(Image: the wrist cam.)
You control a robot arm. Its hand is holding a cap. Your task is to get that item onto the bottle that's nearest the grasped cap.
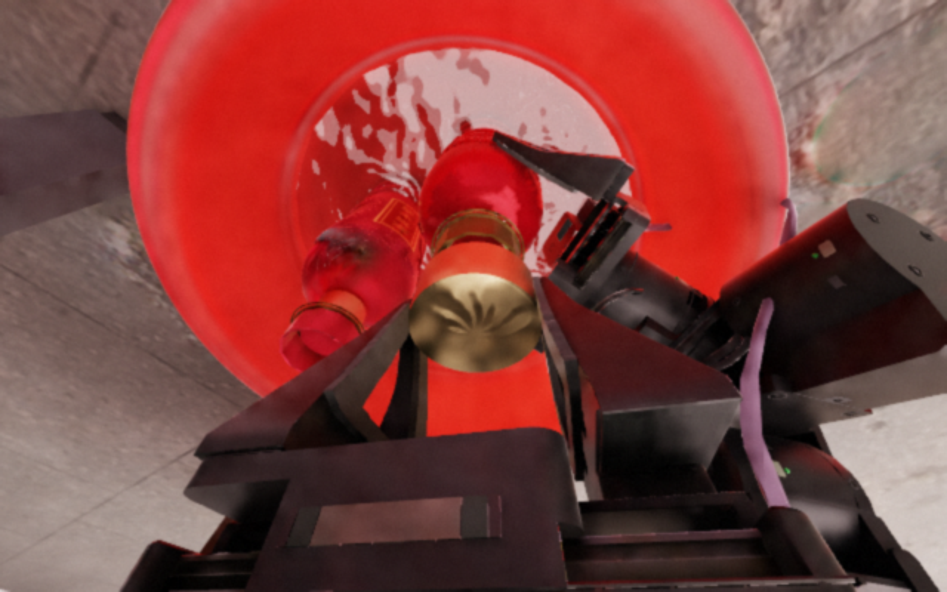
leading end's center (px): (476, 292)
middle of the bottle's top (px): (476, 274)
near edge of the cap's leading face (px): (479, 241)
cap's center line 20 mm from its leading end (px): (475, 325)
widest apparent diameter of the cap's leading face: 116 px
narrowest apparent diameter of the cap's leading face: 93 px
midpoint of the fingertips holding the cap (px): (476, 299)
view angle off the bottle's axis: 31°
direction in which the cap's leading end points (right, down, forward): [0.03, -0.61, 0.79]
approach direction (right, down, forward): [0.04, -0.57, 0.82]
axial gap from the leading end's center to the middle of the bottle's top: 18 mm
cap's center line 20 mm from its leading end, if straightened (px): (474, 323)
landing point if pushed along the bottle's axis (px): (477, 270)

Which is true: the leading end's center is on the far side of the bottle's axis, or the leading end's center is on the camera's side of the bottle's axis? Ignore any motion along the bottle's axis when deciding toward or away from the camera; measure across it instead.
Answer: camera's side

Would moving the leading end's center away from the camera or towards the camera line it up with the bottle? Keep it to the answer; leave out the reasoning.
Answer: away

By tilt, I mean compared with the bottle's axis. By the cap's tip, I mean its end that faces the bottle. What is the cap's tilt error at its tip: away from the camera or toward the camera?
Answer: The tip is off by 3° toward the camera.

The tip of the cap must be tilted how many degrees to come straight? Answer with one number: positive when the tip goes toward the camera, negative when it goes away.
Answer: -3°
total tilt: 3°
